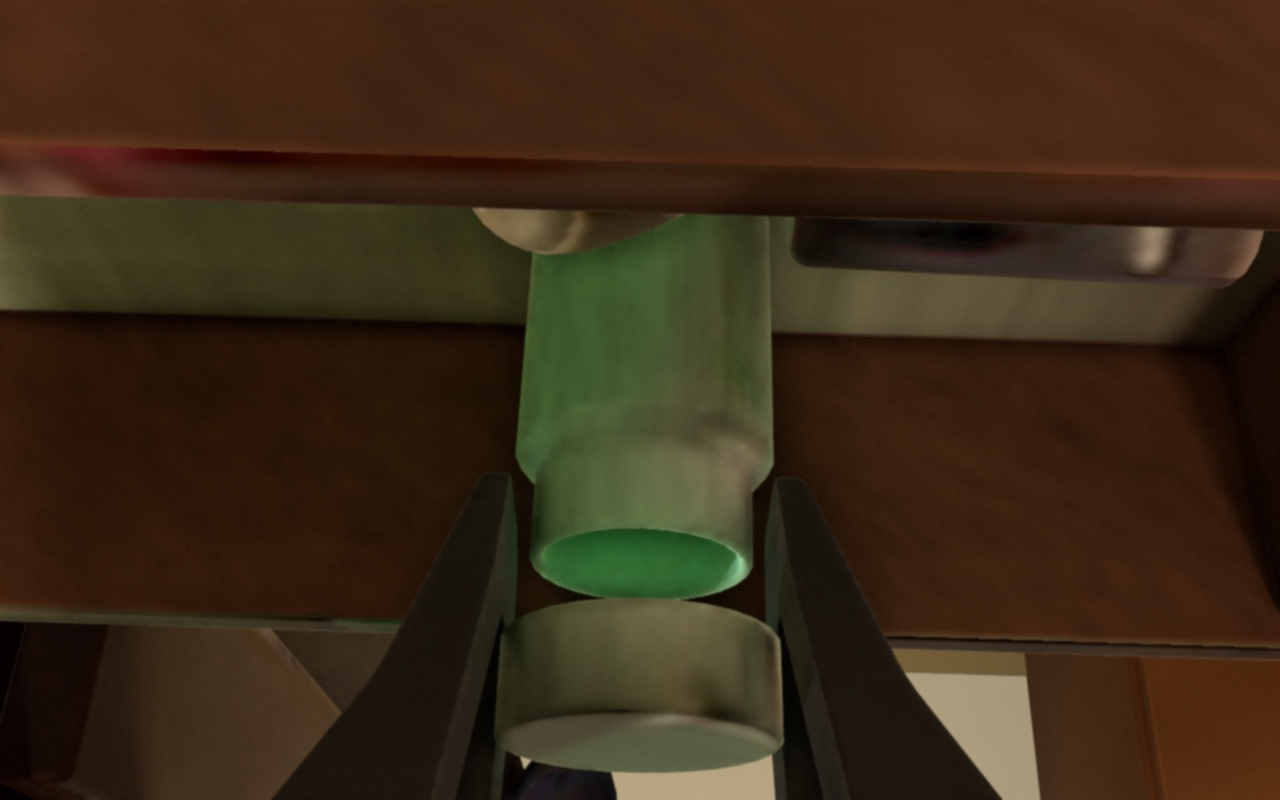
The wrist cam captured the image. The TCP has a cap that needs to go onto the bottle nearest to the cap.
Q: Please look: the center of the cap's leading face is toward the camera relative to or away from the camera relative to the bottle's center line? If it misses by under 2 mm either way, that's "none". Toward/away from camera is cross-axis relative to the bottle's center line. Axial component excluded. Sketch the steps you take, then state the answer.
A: Leading end at [640, 640], bottle at [641, 566]
Gap along the axis ≈ 9.3 mm
Pushed straight on, it lands at [643, 557]
Its miss has a component of 9.3 px toward the camera
Scale that way ≈ 3.18 px/mm
Offset = 9.3 / 3.18 = 2.9 mm
=> Toward
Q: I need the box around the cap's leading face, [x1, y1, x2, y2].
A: [501, 595, 780, 677]
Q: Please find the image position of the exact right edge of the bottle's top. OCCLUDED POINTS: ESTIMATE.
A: [754, 570]
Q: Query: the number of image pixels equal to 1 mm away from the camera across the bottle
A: 3.1
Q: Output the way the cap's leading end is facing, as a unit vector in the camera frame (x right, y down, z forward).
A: [0.02, -0.89, 0.46]
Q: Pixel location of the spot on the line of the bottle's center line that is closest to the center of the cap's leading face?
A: [638, 648]
